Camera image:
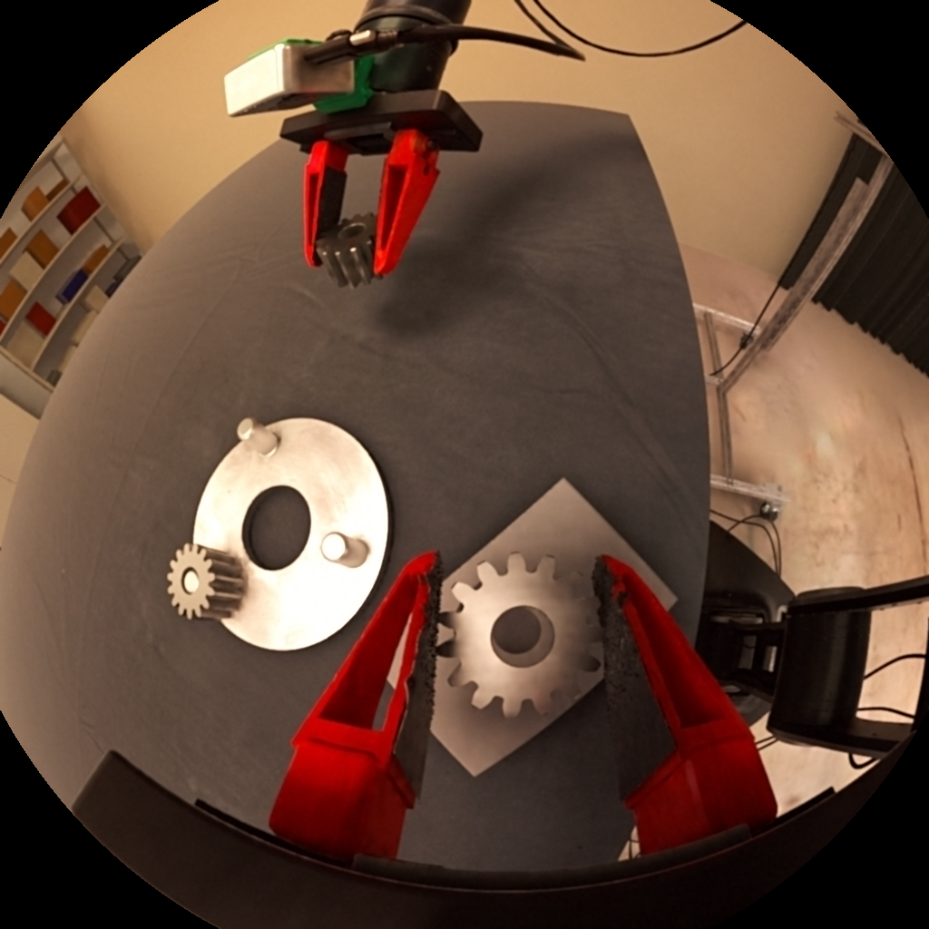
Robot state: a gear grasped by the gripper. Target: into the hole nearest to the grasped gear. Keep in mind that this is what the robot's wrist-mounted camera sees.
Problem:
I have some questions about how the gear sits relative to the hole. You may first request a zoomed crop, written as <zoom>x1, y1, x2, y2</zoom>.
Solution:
<zoom>380, 530, 620, 770</zoom>
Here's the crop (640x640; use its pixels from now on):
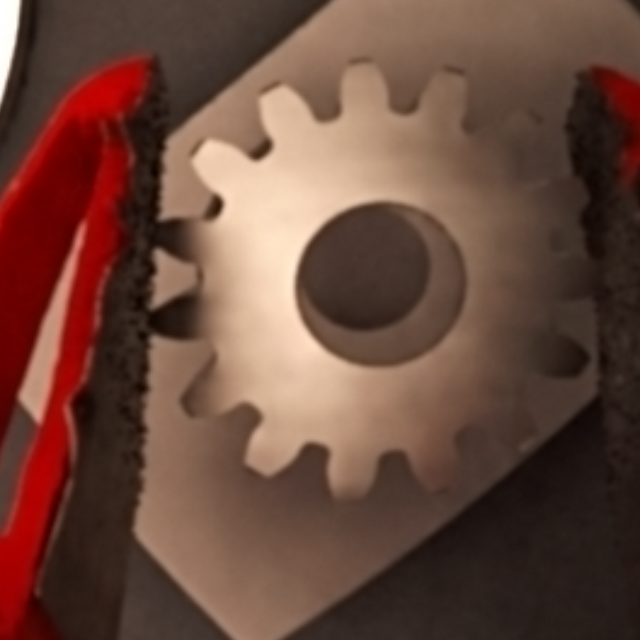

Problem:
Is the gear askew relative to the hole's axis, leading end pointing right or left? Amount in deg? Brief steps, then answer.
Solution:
Leading end at [365, 268]
20 mm back along its center line: [376, 280]
If it were straight, that would be at [373, 284]
The difference has a component of 3.0 px right
At about 10.52 px/mm, that's 3.0 / 10.52 = 0.3 mm
Its tail end leans asin(0.3 / 20) = 1° that way, so its leading end points left
Answer: 1° left

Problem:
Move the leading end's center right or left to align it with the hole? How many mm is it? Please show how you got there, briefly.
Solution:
Leading end at [365, 268], hole at [338, 257]
Gap along the axis ≈ 41.7 mm
Pushed straight in, it lands at [355, 249]
Its miss has a component of 16.6 px right
Scale that way ≈ 6.37 px/mm
Offset = 16.6 / 6.37 = 2.6 mm
Answer: 2.6 mm left

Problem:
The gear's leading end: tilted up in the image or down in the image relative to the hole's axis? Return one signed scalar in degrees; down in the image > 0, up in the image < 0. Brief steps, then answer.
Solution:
Leading end at [365, 268]
20 mm back along its center line: [376, 280]
If it were straight, that would be at [373, 284]
The difference has a component of 3.4 px up in the image
At about 10.09 px/mm, that's 3.4 / 10.09 = 0.3 mm
Its tail end leans asin(0.3 / 20) = 1° that way, so its leading end points down in the image
Answer: 1

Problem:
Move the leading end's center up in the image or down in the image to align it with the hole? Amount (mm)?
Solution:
1.3 mm down

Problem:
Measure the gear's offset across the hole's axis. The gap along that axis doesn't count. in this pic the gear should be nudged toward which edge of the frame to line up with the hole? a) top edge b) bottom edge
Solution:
b
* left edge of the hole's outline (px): [195, 258]
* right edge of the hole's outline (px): [481, 250]
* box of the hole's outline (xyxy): [196, 119, 479, 392]
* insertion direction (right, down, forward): [0.10, 0.37, 0.92]
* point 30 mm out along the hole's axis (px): [341, 272]
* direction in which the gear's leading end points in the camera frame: [0.09, 0.39, 0.92]
